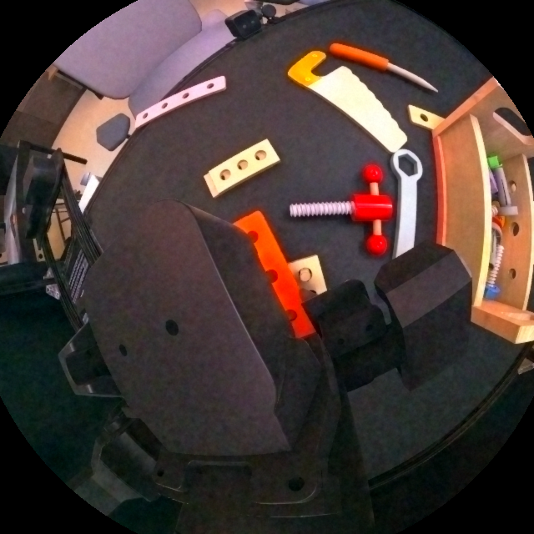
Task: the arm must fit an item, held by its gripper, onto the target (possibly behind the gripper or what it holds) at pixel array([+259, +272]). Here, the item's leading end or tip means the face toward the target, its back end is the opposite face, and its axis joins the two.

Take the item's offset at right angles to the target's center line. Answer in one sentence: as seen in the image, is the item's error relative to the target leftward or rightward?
Its error is rightward.

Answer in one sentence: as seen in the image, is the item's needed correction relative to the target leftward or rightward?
Its needed correction is leftward.

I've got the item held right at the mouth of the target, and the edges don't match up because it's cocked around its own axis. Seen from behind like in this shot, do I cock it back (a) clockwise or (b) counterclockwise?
a

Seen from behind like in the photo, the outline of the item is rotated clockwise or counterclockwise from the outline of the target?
counterclockwise

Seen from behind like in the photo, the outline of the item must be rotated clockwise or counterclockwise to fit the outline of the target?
clockwise

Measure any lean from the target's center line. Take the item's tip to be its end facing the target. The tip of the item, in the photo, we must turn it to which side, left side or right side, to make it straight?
left

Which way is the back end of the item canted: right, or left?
It's canted left.

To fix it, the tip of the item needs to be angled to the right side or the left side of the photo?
It needs to be angled to the left side.

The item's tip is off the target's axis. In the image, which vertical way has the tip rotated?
Down
